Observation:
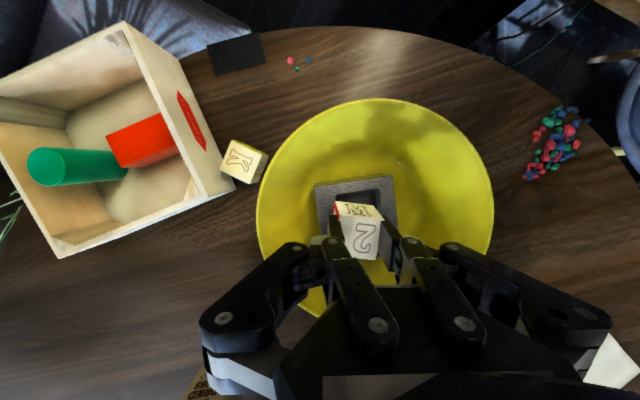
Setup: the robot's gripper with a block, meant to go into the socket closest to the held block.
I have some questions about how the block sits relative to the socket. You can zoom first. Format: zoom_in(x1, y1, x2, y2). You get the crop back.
zoom_in(310, 160, 440, 290)
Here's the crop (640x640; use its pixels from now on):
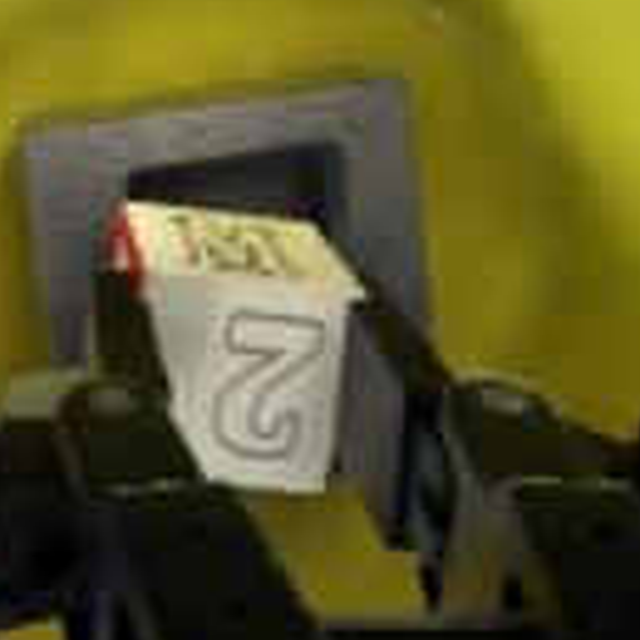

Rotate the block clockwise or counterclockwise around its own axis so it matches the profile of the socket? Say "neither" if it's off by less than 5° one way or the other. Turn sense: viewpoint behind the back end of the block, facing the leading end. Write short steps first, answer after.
Across its leading end, its midline runs from (103, 288) to (299, 311)
Matched to the socket, that would run from (103, 315) to (300, 284)
So it's rolled about 16° clockwise
Answer: Counterclockwise

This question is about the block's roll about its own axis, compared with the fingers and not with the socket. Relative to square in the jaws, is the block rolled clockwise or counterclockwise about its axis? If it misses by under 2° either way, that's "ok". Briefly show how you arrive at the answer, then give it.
Across its leading end, its midline runs from (103, 288) to (299, 311)
Square in the fingers, that would run from (102, 299) to (300, 300)
So it's rolled about 7° clockwise
Answer: Clockwise

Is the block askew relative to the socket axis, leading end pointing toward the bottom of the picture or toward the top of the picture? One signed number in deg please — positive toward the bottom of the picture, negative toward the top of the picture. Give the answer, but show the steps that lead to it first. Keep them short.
Leading end at (202, 300)
30 mm back along its center line: (238, 381)
If it were straight, that would be at (229, 352)
The difference has a component of 29.2 px toward the bottom of the picture
At about 7.25 px/mm, that's 29.2 / 7.25 = 4.0 mm
Its back end leans asin(4.0 / 30) = 8° that way, so its leading end points toward the top of the picture
Answer: -8

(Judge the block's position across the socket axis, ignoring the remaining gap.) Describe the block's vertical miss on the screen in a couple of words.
Too far down

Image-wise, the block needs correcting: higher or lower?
Higher

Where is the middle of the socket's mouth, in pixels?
(244, 257)

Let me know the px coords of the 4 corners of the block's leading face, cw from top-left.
(118, 198), (317, 223), (281, 395), (89, 374)

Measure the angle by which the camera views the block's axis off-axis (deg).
23°

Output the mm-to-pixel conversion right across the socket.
5.9

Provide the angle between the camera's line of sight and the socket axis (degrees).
15°

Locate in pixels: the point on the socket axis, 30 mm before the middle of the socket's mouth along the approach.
(277, 298)

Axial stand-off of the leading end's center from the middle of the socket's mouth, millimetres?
Hard to tell from nearly end-on: roughly 1 to 22 mm. A side view would help.

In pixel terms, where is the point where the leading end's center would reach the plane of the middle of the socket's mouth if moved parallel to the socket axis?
(191, 279)
